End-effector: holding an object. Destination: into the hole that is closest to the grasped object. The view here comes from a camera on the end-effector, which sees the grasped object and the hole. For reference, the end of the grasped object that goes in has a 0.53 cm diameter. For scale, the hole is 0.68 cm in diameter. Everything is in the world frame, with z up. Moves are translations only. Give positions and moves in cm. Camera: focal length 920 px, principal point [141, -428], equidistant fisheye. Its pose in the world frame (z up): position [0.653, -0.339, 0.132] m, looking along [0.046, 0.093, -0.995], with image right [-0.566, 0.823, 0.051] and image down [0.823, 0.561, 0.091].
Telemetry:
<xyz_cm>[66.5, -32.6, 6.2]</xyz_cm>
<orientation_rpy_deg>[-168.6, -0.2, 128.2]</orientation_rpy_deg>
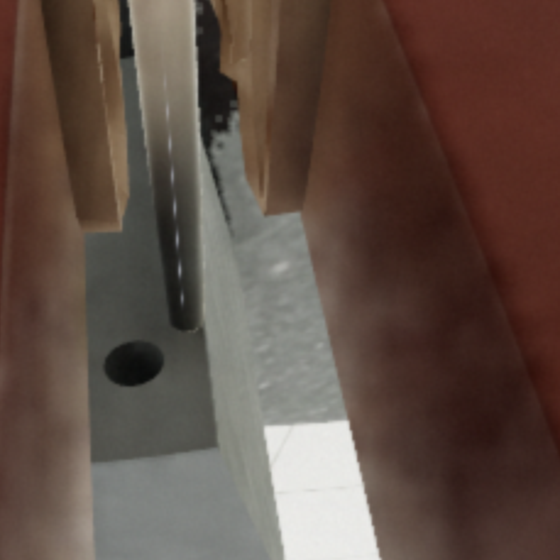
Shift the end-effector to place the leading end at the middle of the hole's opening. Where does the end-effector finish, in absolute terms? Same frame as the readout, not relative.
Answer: [67.2, -32.9, 6.5]
